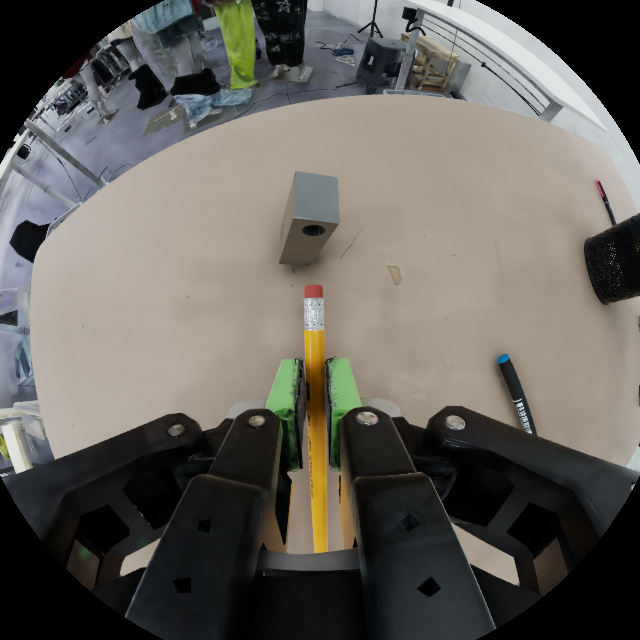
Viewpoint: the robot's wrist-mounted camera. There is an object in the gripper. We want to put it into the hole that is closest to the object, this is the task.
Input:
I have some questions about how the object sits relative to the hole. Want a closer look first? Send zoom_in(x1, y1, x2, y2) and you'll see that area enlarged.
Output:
zoom_in(210, 190, 410, 390)
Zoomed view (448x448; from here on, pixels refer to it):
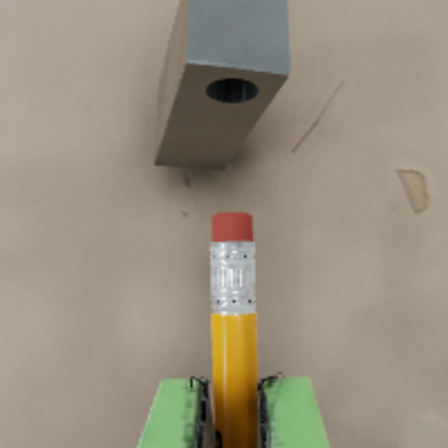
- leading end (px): (231, 214)
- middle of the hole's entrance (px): (232, 91)
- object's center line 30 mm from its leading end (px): (235, 391)
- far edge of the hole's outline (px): (232, 103)
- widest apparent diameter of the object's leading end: 41 px
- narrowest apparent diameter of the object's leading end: 5 px
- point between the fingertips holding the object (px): (237, 436)
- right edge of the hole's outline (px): (258, 91)
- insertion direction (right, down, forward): [0.00, -0.99, 0.13]
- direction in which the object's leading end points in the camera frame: [-0.02, -1.00, -0.03]
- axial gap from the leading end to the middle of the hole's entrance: 25.0 mm
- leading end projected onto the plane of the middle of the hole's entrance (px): (232, 83)
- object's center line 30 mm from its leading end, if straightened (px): (232, 394)
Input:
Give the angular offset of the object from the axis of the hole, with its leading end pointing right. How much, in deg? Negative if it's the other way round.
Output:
-1
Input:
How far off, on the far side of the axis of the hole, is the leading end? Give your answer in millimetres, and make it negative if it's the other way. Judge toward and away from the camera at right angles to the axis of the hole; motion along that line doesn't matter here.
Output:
-3.1
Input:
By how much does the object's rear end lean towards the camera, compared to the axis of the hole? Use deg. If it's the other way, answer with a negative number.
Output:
-9
